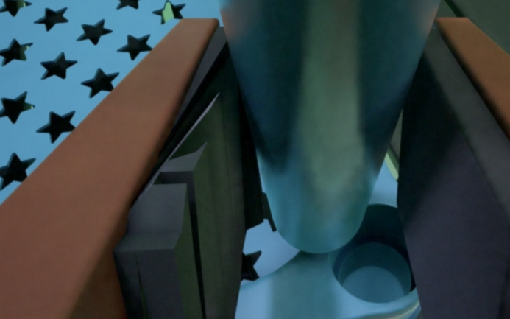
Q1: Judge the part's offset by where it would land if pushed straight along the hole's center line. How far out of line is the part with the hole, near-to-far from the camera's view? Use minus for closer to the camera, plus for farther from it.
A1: +6.0 mm

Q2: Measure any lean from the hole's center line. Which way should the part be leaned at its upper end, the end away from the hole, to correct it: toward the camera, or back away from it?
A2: Back away from it

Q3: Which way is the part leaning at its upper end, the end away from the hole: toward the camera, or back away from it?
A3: Toward the camera

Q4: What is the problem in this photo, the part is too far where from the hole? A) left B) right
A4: A

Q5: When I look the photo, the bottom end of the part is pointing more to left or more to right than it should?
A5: left

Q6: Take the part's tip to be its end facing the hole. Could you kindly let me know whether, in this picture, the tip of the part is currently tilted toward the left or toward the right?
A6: The tip is tilted toward the left.
